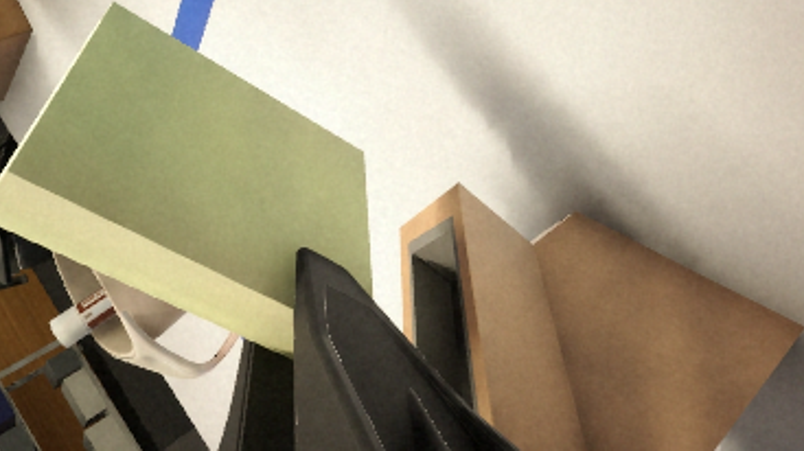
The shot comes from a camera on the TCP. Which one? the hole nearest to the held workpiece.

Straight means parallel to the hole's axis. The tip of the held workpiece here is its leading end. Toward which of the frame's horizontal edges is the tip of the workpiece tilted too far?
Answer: Toward the top edge

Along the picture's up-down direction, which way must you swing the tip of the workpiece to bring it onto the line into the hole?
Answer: Downward

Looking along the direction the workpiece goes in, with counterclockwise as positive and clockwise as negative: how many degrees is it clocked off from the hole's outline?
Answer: 2°

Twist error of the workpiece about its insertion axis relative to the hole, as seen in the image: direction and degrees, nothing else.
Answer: counterclockwise 2°

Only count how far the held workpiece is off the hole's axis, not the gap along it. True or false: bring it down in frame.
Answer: True

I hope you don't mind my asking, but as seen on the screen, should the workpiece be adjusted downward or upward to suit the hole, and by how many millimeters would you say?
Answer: Downward, 4 mm

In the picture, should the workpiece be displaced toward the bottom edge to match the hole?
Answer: Yes

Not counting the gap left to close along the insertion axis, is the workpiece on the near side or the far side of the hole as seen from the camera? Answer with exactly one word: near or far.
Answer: far

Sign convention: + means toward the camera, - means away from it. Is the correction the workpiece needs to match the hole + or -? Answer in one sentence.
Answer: The correction is +.

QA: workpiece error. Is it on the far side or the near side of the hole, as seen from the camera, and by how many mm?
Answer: Far side, 3 mm
